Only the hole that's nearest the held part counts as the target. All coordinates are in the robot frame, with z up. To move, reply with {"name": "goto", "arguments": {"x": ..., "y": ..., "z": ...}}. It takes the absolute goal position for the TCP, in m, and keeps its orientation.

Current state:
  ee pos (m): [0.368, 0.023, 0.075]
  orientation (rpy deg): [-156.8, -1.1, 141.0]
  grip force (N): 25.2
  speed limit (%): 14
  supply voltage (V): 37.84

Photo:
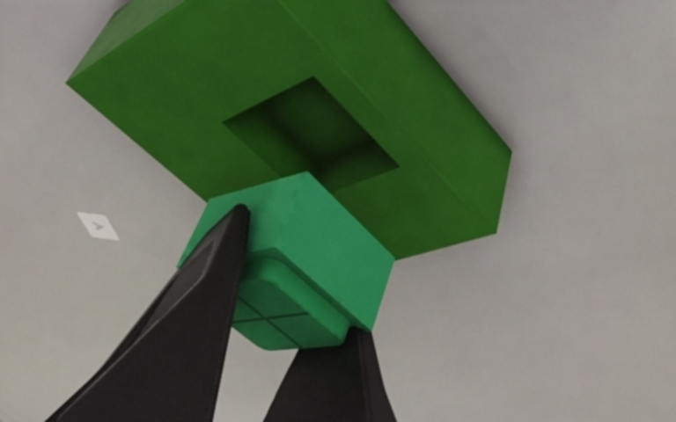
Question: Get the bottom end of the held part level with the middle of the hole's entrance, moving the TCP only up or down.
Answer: {"name": "goto", "arguments": {"x": 0.368, "y": 0.023, "z": 0.041}}
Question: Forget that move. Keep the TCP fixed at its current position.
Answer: {"name": "goto", "arguments": {"x": 0.368, "y": 0.023, "z": 0.075}}
